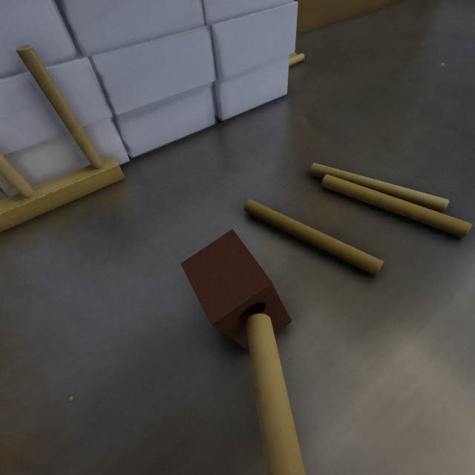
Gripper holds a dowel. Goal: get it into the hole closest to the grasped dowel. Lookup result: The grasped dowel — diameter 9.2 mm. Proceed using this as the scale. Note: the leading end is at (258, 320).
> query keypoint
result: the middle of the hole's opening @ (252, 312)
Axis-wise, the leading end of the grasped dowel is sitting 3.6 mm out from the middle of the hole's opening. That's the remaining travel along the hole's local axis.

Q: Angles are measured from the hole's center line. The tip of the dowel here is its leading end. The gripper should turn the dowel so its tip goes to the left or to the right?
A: So the tip goes to the left.
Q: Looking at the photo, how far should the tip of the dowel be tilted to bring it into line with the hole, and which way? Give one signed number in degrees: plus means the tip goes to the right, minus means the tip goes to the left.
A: -19°
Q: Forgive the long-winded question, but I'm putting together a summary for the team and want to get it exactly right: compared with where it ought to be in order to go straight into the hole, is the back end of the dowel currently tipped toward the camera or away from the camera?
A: Toward
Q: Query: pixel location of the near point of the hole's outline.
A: (248, 307)
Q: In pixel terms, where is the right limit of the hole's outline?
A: (265, 304)
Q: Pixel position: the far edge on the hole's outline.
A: (255, 317)
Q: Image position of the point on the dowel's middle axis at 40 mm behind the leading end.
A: (283, 459)
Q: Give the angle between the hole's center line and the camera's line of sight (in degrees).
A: 67 degrees
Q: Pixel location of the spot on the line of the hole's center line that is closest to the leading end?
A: (257, 320)
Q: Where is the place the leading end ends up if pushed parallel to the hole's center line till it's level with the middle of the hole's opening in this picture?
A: (253, 312)
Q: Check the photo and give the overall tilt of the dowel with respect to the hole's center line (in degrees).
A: 24 degrees
